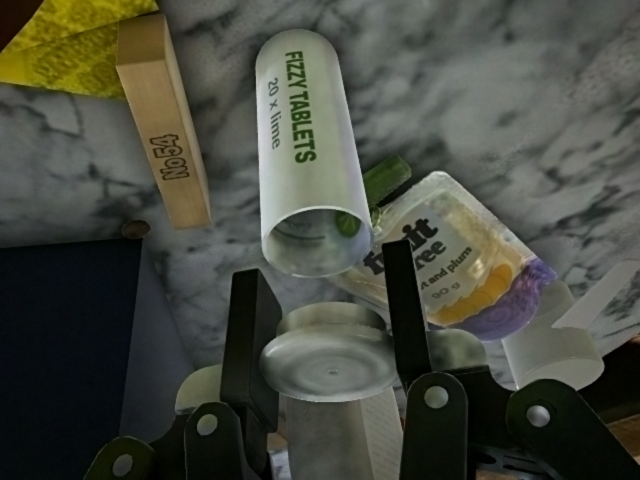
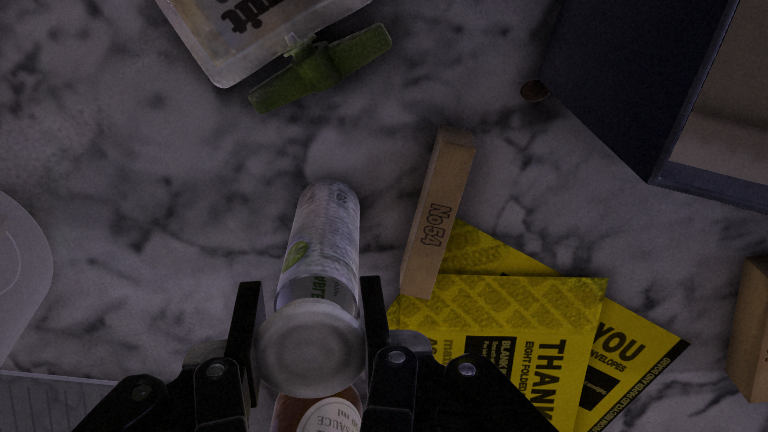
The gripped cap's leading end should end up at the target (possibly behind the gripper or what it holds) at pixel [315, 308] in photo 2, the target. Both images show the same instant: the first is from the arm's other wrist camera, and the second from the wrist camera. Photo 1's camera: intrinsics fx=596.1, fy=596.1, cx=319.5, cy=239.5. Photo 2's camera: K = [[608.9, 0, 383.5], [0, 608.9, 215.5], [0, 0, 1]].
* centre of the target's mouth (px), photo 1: (318, 244)
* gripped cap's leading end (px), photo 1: (331, 332)
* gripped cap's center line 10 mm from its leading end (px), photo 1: (333, 368)
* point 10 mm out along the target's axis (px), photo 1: (322, 274)
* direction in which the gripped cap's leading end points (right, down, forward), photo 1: [-0.02, -0.77, 0.63]
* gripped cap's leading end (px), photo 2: (311, 333)
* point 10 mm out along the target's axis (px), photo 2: (313, 326)
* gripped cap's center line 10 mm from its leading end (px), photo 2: (310, 354)
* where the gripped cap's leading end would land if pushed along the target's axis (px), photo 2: (316, 292)
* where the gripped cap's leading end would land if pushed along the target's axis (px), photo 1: (322, 259)
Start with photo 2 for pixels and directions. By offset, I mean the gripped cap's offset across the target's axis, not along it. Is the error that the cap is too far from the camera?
No
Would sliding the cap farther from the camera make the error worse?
No
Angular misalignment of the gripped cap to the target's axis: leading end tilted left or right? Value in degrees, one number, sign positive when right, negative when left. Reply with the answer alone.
-4
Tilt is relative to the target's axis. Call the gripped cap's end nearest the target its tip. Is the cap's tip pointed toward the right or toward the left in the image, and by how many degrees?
Toward the left, 4°
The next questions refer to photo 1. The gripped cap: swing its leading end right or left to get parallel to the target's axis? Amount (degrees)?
left, 4 degrees
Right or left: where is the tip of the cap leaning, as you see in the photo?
right
